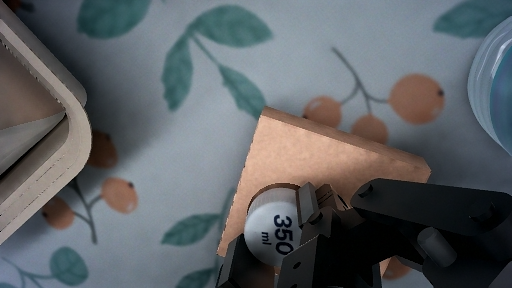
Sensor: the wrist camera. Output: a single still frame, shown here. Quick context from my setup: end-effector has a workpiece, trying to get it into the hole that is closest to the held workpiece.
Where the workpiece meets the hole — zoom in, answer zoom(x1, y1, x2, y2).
zoom(180, 100, 340, 260)
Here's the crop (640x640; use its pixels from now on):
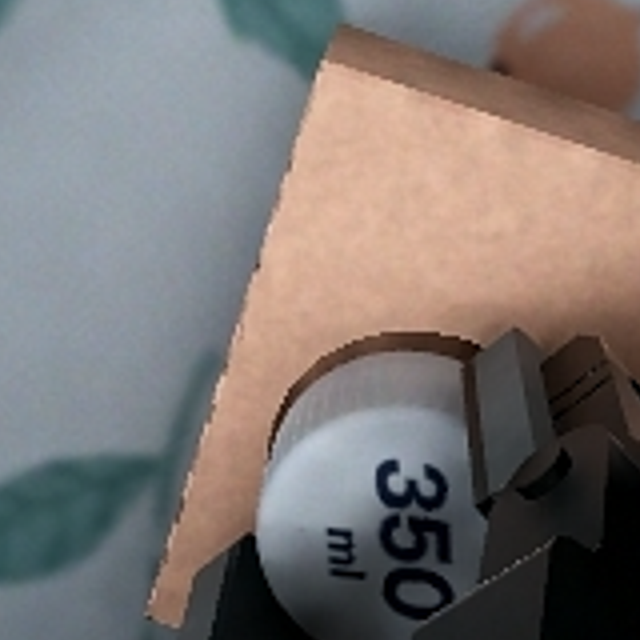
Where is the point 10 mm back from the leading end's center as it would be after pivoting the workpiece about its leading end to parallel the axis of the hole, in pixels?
[401, 524]
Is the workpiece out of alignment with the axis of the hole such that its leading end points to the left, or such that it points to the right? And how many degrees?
Left, 1°
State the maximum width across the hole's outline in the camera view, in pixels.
300 px
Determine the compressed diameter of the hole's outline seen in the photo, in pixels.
268 px
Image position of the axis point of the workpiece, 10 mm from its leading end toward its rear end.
[403, 523]
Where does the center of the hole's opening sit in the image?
[415, 469]
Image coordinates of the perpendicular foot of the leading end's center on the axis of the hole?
[413, 478]
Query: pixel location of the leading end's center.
[408, 478]
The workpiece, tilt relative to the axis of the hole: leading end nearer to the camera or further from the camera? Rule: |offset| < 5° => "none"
none
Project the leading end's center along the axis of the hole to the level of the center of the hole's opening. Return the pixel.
[410, 469]
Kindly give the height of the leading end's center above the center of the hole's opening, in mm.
2 mm
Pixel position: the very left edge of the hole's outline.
[268, 444]
